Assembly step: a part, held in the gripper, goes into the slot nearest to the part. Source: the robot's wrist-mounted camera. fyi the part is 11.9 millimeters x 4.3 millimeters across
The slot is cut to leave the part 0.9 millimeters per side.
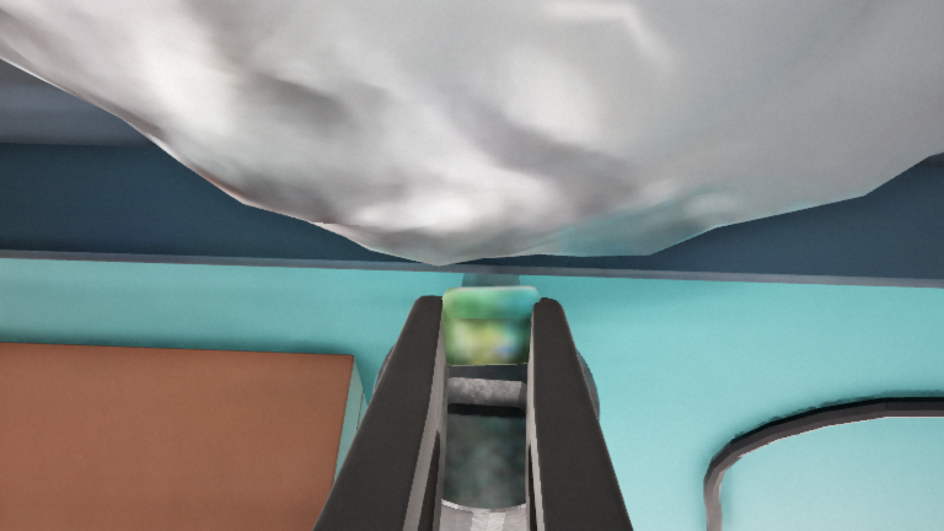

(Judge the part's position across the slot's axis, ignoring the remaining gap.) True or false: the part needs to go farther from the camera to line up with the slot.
True
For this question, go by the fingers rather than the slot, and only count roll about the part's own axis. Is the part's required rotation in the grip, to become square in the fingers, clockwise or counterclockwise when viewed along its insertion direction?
Clockwise
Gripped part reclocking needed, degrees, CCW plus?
-5°
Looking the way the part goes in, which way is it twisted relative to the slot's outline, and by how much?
Counterclockwise, 5°
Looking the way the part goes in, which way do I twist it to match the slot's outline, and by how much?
Clockwise, 5°
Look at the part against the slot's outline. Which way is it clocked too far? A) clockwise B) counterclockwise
B
